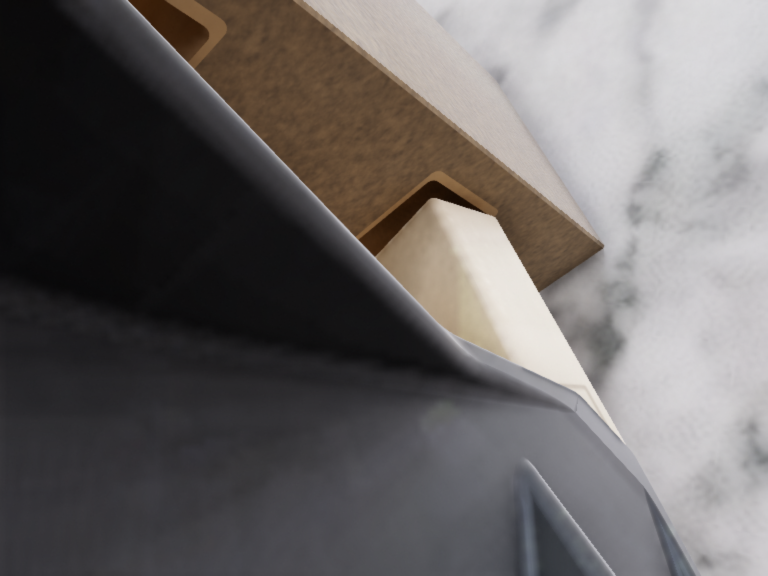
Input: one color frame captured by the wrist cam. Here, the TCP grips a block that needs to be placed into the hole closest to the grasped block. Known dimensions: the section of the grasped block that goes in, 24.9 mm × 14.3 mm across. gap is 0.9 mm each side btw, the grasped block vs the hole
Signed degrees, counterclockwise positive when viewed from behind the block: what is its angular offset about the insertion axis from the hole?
+11.2
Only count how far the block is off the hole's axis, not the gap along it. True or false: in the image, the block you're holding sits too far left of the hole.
False
